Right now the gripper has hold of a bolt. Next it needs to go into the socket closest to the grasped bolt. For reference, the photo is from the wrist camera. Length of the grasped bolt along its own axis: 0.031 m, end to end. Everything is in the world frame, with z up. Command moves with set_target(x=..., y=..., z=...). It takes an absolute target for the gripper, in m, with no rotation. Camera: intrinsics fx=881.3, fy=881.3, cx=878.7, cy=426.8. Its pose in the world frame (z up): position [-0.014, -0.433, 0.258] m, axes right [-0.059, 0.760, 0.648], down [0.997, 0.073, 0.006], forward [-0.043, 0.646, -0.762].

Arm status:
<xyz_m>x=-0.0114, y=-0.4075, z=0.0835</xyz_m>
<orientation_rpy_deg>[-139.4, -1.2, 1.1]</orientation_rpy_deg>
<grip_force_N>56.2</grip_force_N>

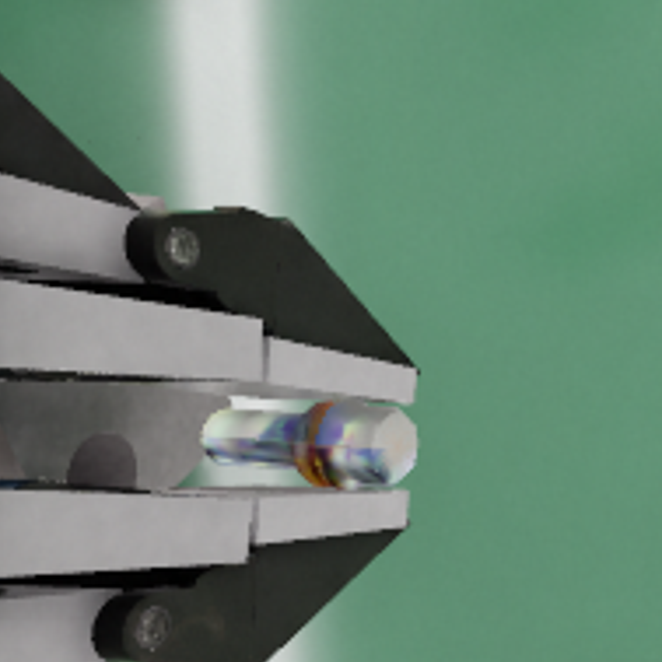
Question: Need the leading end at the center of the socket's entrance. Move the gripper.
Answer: set_target(x=-0.0034, y=-0.4221, z=0.0737)

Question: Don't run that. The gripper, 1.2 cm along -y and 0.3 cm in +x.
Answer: set_target(x=-0.0084, y=-0.4195, z=0.0835)
